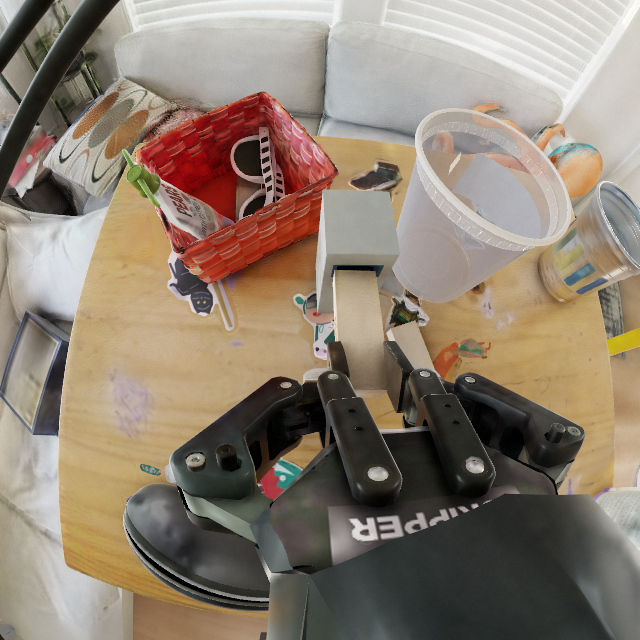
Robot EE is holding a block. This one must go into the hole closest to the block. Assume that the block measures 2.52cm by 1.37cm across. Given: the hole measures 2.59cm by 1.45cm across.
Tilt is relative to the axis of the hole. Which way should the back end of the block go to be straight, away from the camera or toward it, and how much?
Away from the camera, 13 degrees.
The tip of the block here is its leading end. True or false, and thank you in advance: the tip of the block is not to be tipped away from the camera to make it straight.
True
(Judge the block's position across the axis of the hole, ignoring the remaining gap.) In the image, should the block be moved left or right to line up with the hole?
Right
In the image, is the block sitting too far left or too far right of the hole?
Left
